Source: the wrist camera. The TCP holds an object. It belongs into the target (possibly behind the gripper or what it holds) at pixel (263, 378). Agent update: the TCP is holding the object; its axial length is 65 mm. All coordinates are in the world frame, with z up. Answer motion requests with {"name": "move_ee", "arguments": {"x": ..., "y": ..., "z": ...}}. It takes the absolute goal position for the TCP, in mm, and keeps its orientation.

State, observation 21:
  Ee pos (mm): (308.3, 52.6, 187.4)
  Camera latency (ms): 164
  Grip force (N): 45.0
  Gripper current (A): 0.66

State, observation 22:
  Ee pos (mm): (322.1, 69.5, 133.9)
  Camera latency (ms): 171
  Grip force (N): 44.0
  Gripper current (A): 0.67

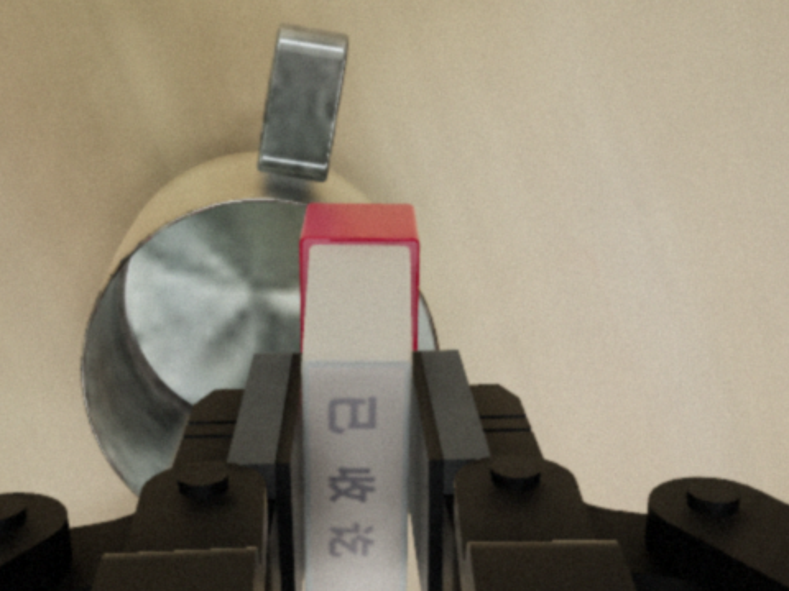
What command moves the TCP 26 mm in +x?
{"name": "move_ee", "arguments": {"x": 348.1, "y": 69.5, "z": 133.9}}

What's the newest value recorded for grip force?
44.0 N
